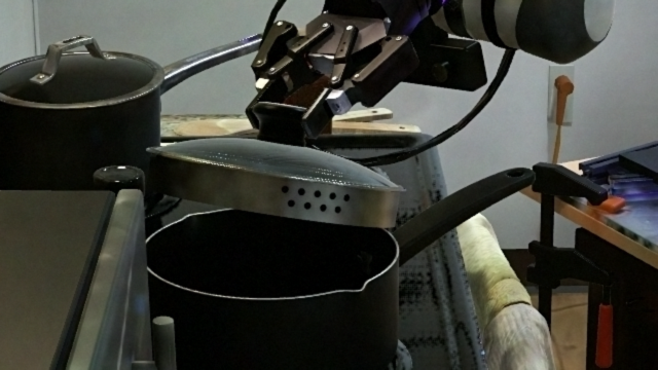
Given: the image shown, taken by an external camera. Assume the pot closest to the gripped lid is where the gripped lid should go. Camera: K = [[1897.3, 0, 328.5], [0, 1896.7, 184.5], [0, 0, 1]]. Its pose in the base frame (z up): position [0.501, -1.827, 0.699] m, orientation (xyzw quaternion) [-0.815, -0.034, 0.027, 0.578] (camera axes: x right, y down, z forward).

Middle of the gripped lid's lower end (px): (270, 206)
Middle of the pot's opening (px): (270, 250)
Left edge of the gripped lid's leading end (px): (146, 187)
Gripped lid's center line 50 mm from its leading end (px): (280, 143)
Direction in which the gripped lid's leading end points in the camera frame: [-0.16, 0.99, 0.04]
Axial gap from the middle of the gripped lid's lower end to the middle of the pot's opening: 36.5 mm
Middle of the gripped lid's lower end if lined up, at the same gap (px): (269, 206)
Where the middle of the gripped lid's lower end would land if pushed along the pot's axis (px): (271, 250)
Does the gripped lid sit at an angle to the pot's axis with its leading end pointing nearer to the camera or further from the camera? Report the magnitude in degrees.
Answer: Nearer, 17°
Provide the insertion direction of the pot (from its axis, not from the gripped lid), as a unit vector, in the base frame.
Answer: [0.00, 0.00, -1.00]
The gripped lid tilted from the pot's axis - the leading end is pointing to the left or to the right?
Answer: Left
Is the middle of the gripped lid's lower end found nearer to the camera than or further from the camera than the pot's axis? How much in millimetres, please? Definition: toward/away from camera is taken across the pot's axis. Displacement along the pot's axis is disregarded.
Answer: Unclear from this view: probably between 5.0 mm nearer and 5.0 mm further. A closer look or another angle would help.
